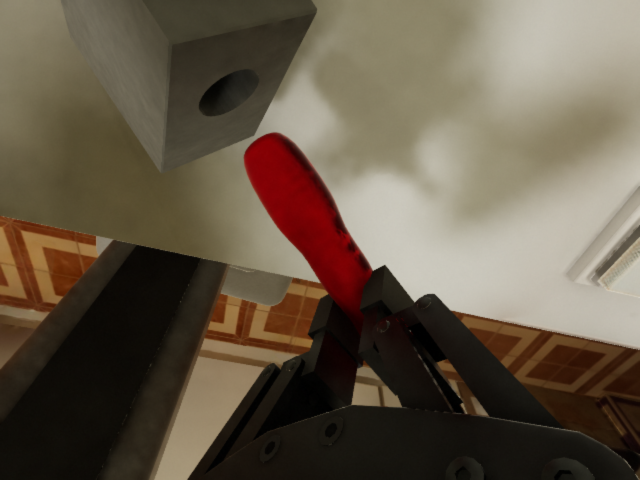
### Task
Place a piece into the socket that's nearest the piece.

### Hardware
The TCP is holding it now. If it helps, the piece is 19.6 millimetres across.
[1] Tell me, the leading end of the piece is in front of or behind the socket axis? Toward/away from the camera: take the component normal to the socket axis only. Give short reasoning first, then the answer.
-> Leading end at (259, 140), socket at (229, 94)
Gap along the axis ≈ 15.2 mm
Pushed straight in, it lands at (231, 98)
Its miss has a component of 4.2 px away from the viewer
Scale that way ≈ 1.56 px/mm
Offset = 4.2 / 1.56 = 2.7 mm
Answer: Behind
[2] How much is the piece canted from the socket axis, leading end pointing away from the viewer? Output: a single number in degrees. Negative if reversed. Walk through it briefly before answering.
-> If it were straight, the piece would be seen about 73° from end-on
It's seen about 74° from end-on
Its tail end leans 74 - 73 = 1° away from the viewer, so its leading end points toward the viewer
Answer: -1
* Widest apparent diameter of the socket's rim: 69 px
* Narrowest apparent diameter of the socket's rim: 33 px
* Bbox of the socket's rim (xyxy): [198, 69, 259, 116]
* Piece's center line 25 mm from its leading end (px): (304, 209)
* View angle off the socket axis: 65 degrees
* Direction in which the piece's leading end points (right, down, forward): [-0.55, -0.84, -0.05]
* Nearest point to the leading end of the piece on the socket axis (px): (258, 137)
